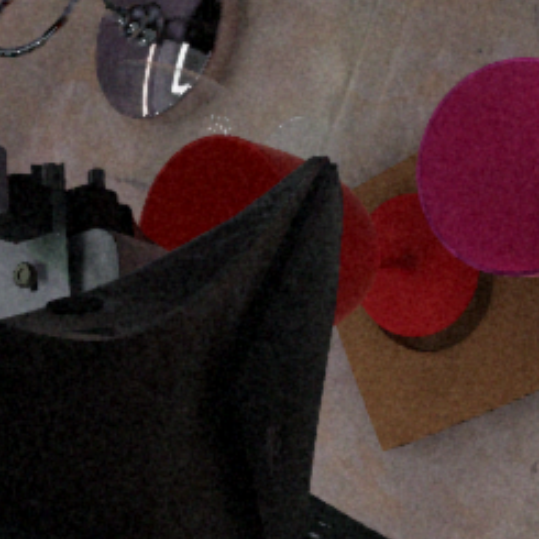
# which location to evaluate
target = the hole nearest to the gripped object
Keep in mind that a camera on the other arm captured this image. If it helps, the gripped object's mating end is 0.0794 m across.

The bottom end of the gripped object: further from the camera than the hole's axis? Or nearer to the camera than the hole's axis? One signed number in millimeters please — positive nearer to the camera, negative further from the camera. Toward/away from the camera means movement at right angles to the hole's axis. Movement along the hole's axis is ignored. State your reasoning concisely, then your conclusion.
Leading end at (413,264), hole at (425,279)
Gap along the axis ≈ 12.0 mm
Pushed straight in, it lands at (424,265)
Its miss has a component of 2.3 px further from the camera
Scale that way ≈ 1.59 px/mm
Offset = 2.3 / 1.59 = 1.4 mm
Final answer: -1.4
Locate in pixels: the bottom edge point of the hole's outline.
(420,351)
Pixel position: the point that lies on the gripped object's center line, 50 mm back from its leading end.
(366,259)
